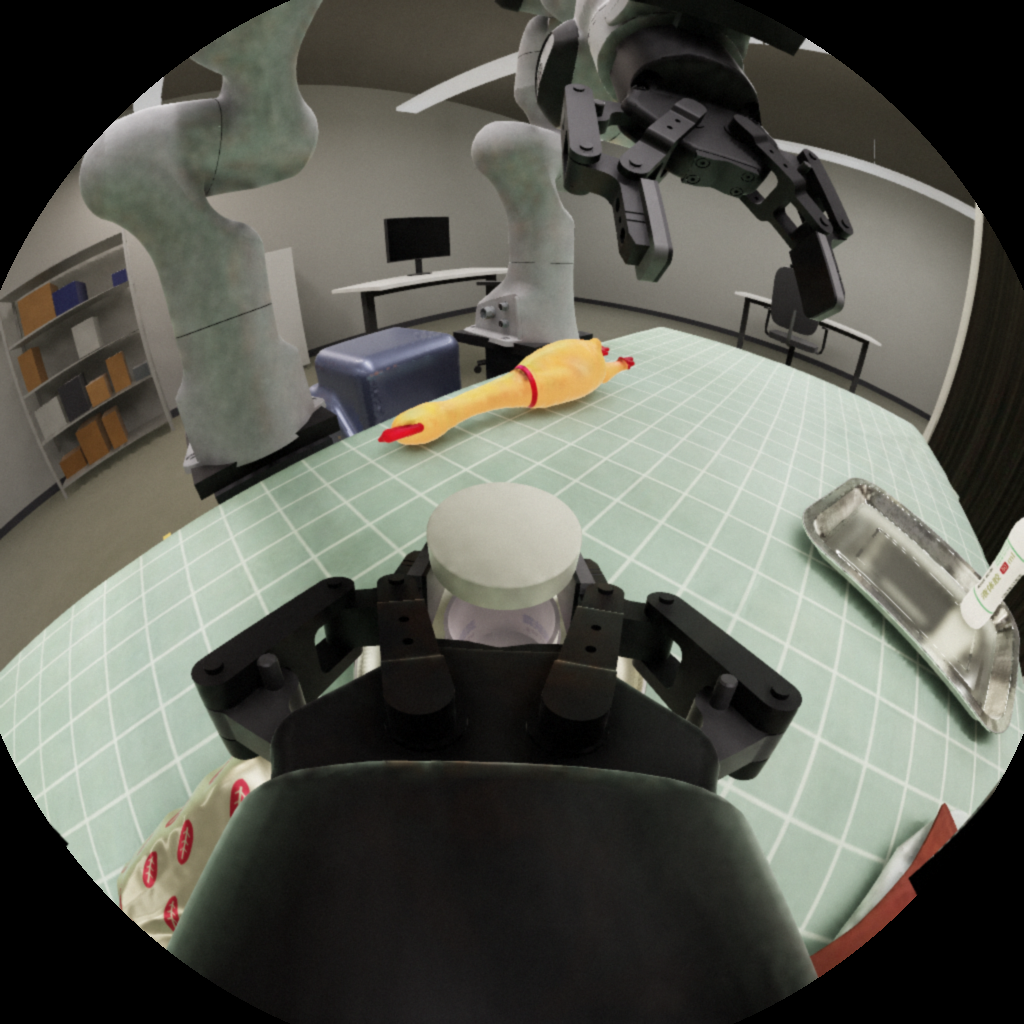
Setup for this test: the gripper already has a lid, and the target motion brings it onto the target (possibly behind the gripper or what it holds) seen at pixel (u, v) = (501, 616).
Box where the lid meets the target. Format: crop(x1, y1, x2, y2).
crop(380, 470, 670, 760)
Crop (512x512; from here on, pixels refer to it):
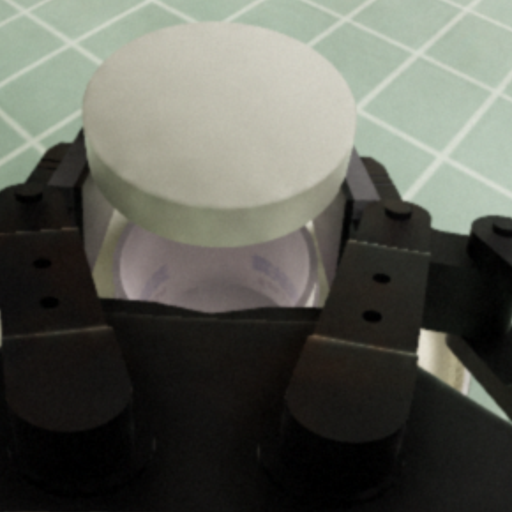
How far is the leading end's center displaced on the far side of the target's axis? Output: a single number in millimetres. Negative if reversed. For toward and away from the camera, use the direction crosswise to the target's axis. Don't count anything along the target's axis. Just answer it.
10.3
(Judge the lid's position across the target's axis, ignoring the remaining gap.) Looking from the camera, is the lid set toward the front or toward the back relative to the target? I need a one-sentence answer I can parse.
It is set toward the back.
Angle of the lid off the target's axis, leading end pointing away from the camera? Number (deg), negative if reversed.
0
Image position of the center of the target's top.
(214,259)
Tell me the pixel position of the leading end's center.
(218,142)
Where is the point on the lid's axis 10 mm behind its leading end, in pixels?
(220,105)
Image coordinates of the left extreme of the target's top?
(111,261)
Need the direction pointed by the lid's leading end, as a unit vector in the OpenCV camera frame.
[-0.05, 0.77, 0.63]
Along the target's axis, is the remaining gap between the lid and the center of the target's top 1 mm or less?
No
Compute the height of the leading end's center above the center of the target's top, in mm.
26.0
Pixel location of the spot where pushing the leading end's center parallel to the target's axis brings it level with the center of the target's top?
(220,222)
